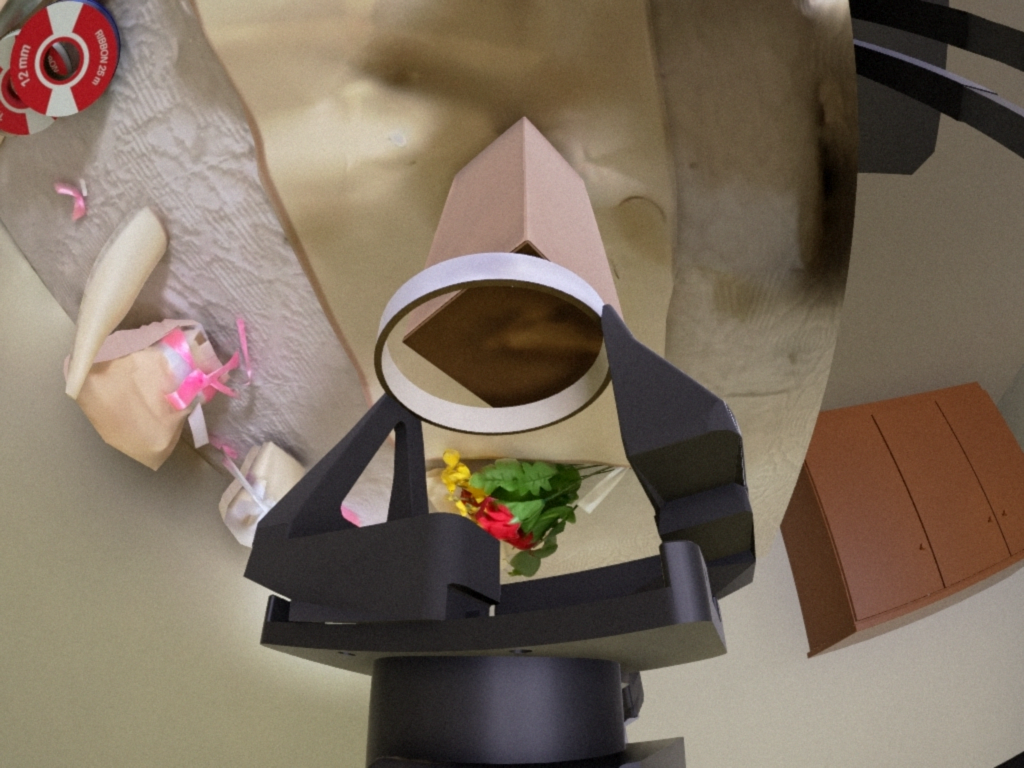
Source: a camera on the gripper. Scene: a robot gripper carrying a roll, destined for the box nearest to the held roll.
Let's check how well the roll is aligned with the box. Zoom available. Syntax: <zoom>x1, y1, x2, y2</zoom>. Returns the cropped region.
<zoom>290, 80, 840, 630</zoom>
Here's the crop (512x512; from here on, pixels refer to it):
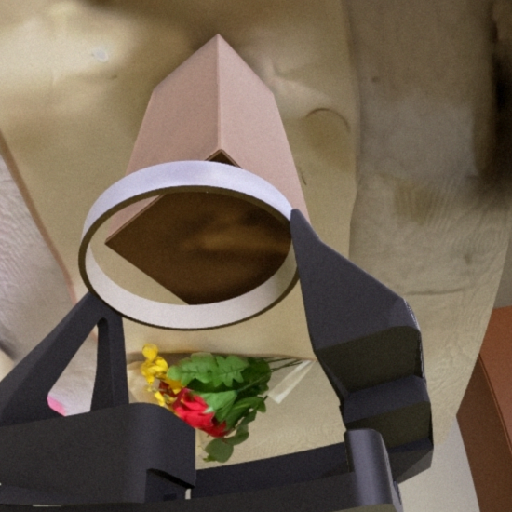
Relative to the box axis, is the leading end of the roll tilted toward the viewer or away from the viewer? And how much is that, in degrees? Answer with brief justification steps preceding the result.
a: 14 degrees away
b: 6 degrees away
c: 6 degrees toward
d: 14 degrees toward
Leading end at (191,248)
10 mm back along its center line: (191,269)
If it were straight, that would be at (189,267)
The difference has a component of 2.2 px away from the viewer
At about 2.01 px/mm, that's 2.2 / 2.01 = 1.1 mm
Its rear end leans asin(1.1 / 10) = 6° that way, so its leading end points toward the viewer
Final answer: c
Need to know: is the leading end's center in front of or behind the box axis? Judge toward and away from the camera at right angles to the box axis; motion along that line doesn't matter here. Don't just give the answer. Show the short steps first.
Leading end at (191,248), box at (211,247)
Gap along the axis ≈ 9.1 mm
Pushed straight on, it lands at (192,232)
Its miss has a component of 14.3 px toward the viewer
Scale that way ≈ 1.93 px/mm
Offset = 14.3 / 1.93 = 7.4 mm
Final answer: in front
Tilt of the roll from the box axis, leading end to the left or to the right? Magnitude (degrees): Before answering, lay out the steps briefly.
Leading end at (191,248)
10 mm back along its center line: (191,269)
If it were straight, that would be at (189,267)
The difference has a component of 1.7 px to the right
At about 2.81 px/mm, that's 1.7 / 2.81 = 0.6 mm
Its rear end leans asin(0.6 / 10) = 3° that way, so its leading end points to the left
Final answer: left, 3 degrees
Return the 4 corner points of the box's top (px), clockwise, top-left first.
(103,244), (221,150), (319,252), (205,317)
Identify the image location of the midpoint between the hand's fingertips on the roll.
(195,259)
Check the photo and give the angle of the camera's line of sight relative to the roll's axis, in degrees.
48 degrees
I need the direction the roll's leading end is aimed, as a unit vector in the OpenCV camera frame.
[-0.04, -0.80, 0.60]
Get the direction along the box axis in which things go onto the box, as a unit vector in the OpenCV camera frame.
[0.02, -0.72, 0.69]
